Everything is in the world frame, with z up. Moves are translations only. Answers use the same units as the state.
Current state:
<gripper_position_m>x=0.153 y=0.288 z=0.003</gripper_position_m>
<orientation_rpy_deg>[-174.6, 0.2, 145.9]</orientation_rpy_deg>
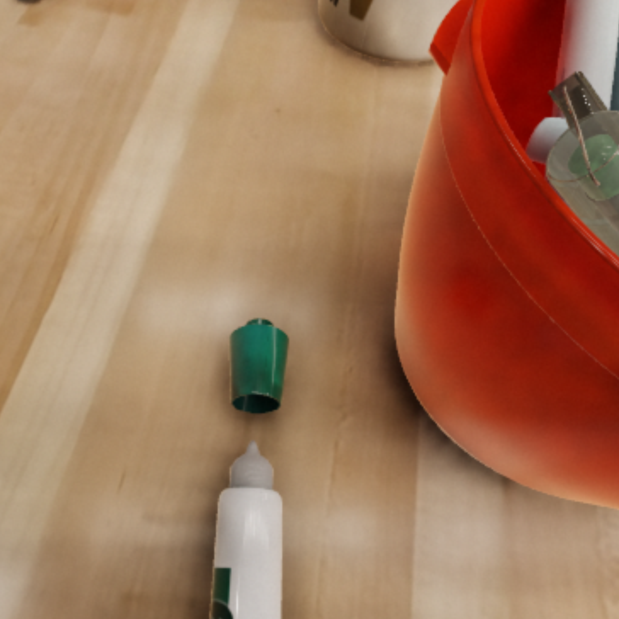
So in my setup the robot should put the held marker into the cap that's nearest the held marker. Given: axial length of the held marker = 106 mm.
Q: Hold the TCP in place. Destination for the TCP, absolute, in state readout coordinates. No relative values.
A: x=0.153 y=0.288 z=0.003
